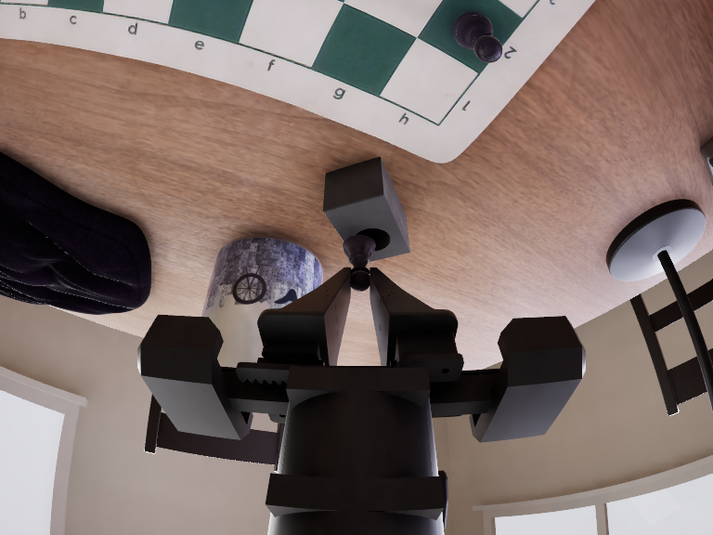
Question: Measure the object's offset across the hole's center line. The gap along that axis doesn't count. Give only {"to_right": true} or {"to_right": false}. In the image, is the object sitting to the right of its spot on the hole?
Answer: {"to_right": false}
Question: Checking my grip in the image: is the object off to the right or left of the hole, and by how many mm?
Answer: Left, 8.1 mm
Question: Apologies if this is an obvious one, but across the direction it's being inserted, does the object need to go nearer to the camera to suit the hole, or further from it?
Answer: further
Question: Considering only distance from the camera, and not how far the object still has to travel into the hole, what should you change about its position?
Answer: Move it farther from the camera
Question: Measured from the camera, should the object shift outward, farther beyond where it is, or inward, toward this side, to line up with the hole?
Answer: Outward
